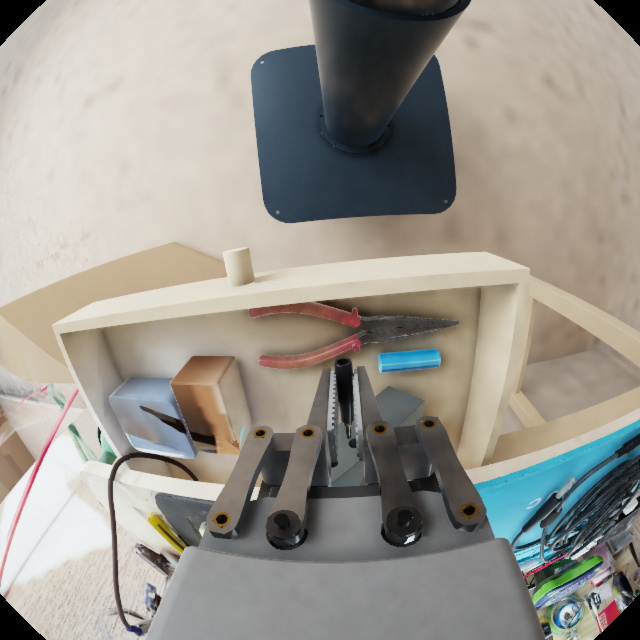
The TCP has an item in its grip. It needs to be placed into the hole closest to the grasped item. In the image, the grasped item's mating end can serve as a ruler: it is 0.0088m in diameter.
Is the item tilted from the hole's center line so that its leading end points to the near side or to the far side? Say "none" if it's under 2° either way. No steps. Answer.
none
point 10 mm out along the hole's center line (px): [354, 432]
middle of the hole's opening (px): [355, 443]
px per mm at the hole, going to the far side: 1.0
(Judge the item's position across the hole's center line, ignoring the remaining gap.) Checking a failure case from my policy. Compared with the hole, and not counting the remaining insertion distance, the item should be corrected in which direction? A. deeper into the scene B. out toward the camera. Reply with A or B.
B
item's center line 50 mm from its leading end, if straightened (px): [343, 378]
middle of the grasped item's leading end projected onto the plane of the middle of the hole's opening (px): [349, 440]
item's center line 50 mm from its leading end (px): [344, 378]
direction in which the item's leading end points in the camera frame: [0.11, 0.92, 0.37]
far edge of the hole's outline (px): [355, 438]
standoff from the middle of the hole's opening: 0.0022 m
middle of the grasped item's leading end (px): [349, 438]
